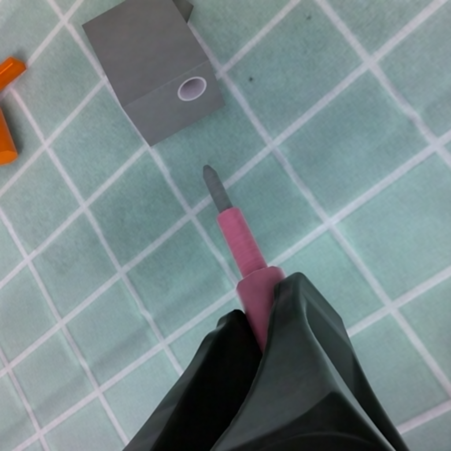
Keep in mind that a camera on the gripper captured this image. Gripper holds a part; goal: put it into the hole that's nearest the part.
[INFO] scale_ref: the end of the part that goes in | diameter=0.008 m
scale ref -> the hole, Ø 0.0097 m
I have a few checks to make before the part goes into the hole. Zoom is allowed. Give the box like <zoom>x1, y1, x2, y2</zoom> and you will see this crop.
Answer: <zoom>60, 60, 290, 290</zoom>
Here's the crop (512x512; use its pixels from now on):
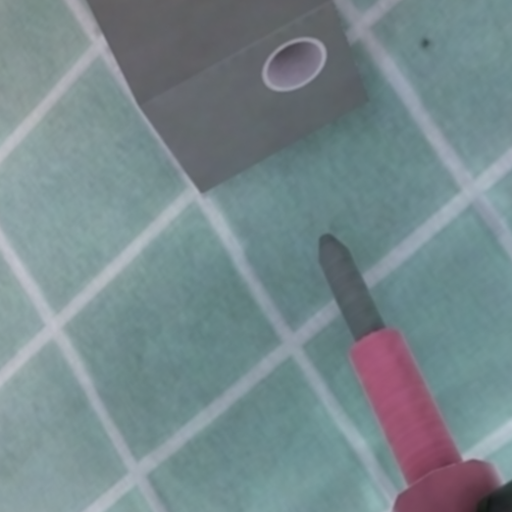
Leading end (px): (324, 236)
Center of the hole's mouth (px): (294, 64)
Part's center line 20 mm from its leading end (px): (377, 348)
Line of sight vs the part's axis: 57.2°
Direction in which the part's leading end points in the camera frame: [-0.38, -0.82, 0.43]
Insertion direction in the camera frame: [-0.43, -0.80, 0.41]
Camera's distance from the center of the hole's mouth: 18.7 cm
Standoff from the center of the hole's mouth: 34.5 mm
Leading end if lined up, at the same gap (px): (388, 224)
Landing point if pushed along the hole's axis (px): (233, 71)
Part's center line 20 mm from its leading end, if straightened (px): (385, 346)
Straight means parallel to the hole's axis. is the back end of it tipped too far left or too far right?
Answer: left
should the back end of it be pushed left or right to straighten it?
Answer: right
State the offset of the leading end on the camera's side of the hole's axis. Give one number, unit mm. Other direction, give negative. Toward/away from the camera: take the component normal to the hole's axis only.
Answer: 6.1
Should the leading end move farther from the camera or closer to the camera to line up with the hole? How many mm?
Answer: 6.1 mm farther
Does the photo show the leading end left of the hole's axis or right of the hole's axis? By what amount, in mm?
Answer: 9.0 mm left
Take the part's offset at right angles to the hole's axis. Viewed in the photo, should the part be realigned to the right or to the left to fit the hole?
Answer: Right
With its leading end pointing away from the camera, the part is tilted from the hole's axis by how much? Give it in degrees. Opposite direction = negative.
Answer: 1.8
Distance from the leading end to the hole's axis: 10.9 mm
